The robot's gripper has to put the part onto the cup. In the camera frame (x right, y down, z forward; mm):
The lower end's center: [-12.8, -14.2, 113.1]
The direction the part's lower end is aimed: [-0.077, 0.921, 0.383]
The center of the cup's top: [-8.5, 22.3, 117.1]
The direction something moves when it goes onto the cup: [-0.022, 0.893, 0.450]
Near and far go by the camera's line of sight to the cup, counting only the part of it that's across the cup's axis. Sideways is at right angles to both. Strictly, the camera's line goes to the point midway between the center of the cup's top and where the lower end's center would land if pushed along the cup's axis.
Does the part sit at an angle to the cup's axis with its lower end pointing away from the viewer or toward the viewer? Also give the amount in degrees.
4° toward
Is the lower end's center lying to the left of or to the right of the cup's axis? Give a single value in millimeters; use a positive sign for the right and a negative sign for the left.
-4
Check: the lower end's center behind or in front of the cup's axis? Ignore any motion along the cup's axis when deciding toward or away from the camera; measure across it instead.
behind
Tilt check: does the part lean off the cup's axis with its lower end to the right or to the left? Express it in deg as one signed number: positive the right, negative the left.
-4
